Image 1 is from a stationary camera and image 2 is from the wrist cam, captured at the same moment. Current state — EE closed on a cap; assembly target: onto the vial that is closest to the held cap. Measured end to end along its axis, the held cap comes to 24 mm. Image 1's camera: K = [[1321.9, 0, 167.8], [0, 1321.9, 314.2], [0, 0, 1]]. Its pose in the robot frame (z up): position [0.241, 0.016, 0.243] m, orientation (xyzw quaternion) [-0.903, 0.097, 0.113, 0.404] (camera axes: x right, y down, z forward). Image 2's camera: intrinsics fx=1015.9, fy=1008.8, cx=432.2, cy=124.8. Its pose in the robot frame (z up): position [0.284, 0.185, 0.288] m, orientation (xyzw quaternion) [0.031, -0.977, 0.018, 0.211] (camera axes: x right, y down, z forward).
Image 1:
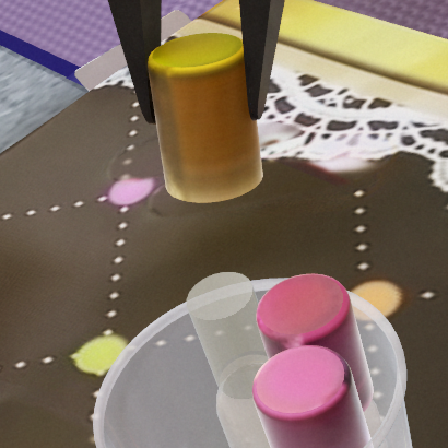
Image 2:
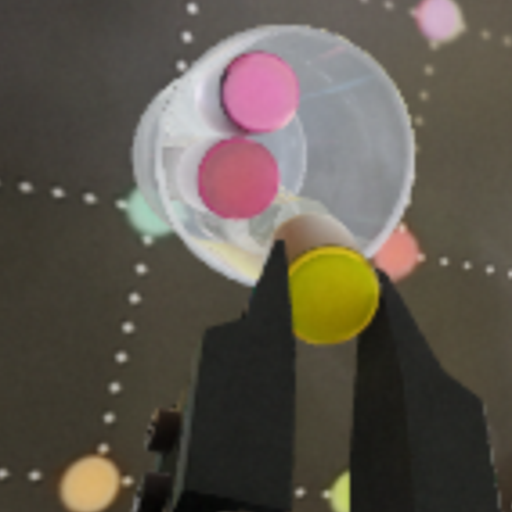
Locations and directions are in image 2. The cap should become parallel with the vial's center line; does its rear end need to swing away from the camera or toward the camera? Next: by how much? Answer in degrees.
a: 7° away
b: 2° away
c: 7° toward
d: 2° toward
a

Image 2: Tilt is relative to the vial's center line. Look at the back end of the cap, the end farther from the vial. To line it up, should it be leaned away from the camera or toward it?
Away

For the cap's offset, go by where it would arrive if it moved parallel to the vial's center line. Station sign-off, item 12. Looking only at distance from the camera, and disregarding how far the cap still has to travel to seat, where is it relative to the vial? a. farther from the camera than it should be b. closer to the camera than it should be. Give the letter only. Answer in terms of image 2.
b

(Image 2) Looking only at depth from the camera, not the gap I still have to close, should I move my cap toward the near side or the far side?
Toward the far side.

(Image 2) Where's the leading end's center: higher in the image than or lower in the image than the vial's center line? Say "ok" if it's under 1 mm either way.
lower

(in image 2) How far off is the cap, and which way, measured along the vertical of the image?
5.1 mm toward the bottom

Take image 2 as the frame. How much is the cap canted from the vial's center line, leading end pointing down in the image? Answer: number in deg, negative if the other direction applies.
-12

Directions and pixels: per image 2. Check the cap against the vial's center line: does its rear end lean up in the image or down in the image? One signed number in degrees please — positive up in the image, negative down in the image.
-12
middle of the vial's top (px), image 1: [219, 295]
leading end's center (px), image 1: [214, 180]
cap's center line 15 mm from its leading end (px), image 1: [203, 99]
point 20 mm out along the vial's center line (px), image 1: [189, 211]
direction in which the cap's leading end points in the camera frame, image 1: [0.14, 0.84, 0.52]
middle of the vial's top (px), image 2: [304, 228]
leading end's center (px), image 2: [310, 257]
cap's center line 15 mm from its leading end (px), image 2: [322, 281]
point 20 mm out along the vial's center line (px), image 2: [336, 236]
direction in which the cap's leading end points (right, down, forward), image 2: [-0.25, -0.14, 0.96]
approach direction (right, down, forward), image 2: [-0.41, 0.02, 0.91]
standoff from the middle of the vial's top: 22.1 mm
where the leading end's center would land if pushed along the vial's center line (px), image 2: [276, 247]
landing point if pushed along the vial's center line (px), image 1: [245, 273]
